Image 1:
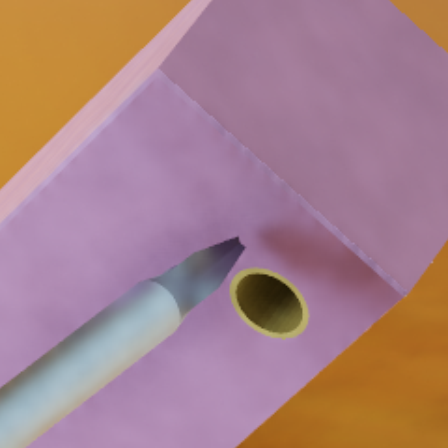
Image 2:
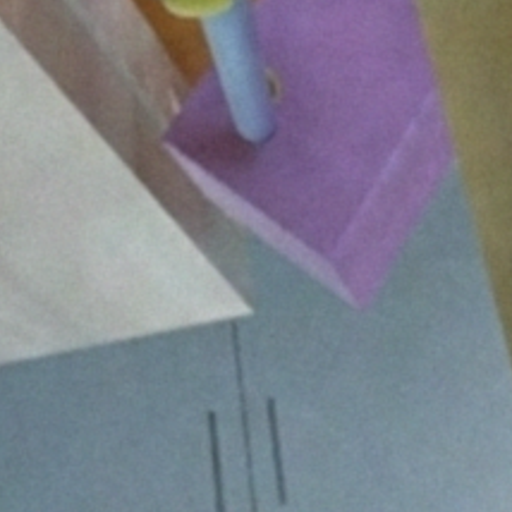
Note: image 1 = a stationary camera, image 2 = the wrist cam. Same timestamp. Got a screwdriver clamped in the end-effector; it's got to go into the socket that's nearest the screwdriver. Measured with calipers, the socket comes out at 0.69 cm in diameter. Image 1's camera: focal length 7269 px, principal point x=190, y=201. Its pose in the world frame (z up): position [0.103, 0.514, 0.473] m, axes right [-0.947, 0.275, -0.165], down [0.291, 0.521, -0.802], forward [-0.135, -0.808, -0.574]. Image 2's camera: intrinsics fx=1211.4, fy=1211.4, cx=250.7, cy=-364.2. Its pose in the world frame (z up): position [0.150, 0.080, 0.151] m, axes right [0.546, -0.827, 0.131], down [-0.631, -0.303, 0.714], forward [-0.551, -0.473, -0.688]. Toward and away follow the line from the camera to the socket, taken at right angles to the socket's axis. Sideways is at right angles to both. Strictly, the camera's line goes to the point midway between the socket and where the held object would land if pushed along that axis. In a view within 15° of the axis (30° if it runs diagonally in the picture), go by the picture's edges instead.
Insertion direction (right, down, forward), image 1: [0.45, -0.58, 0.68]
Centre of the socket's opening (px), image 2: x=252, y=92
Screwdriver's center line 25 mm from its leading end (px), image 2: x=248, y=94
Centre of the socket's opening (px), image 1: x=269, y=303
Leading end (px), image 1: x=238, y=244
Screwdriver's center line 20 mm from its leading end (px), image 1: x=109, y=342
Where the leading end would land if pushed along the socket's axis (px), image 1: x=248, y=230
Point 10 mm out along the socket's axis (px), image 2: x=236, y=65
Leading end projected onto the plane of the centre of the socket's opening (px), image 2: x=265, y=147
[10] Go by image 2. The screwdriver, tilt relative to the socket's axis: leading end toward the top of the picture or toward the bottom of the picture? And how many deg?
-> Up, 6°
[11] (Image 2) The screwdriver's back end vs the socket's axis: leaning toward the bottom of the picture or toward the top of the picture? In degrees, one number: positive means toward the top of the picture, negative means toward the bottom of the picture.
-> -6
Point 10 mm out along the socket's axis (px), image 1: x=221, y=367
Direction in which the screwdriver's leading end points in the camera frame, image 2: [0.07, 0.58, 0.81]
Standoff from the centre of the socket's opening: 2 mm
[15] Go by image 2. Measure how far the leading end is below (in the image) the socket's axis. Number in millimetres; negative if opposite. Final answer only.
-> 8
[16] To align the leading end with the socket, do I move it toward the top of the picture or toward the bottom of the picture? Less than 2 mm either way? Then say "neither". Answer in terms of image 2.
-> Up
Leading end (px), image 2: x=261, y=142
